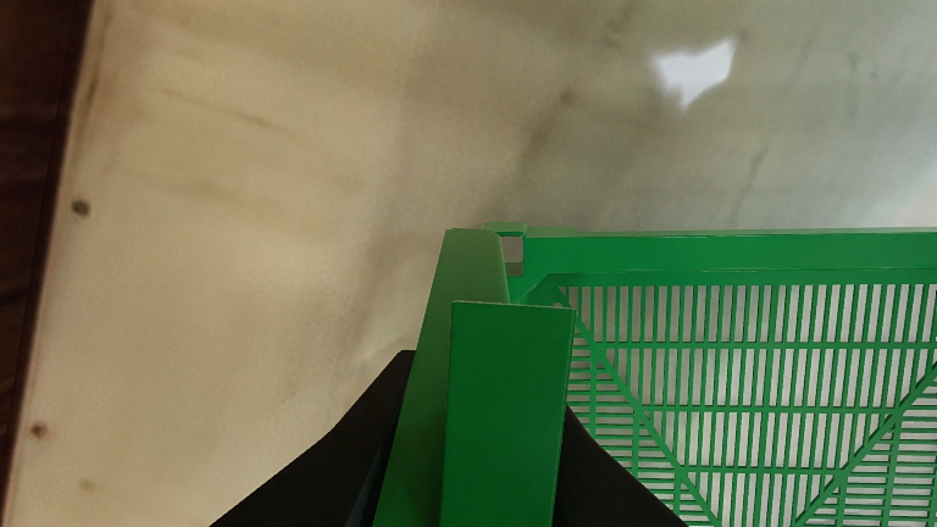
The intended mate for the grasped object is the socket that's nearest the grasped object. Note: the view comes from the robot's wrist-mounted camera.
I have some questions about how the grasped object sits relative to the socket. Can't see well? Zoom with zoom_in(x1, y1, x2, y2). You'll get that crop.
zoom_in(400, 180, 550, 330)
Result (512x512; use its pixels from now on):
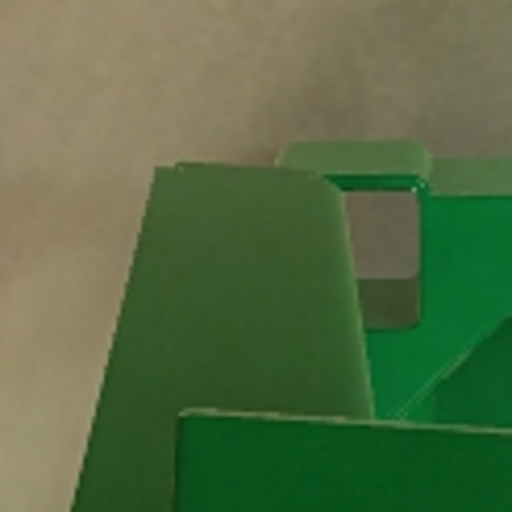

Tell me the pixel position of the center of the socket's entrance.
(347, 259)

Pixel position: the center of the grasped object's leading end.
(246, 237)

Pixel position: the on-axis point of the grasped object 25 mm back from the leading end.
(243, 302)

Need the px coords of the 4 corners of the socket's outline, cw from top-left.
(272, 189), (419, 187), (421, 329), (276, 330)

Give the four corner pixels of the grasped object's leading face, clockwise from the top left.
(177, 160), (325, 169), (314, 312), (169, 302)

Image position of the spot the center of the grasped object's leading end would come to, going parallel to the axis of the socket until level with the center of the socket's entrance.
(254, 216)

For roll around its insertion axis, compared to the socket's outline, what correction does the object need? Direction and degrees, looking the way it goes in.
Counterclockwise 6°

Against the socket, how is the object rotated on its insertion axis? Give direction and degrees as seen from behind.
Clockwise 6°

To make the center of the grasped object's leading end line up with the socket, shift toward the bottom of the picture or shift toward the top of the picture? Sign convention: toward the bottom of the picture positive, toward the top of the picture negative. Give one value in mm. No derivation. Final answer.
4.7

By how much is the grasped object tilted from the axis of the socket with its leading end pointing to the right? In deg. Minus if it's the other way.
-4

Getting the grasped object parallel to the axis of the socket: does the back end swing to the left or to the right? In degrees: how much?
4 degrees left

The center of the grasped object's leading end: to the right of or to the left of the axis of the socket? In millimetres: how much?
10.3 mm left

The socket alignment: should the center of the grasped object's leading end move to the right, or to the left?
right

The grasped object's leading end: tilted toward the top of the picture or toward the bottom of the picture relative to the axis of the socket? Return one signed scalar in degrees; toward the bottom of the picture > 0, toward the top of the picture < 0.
-3

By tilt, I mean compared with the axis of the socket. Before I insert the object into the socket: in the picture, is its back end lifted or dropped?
Dropped
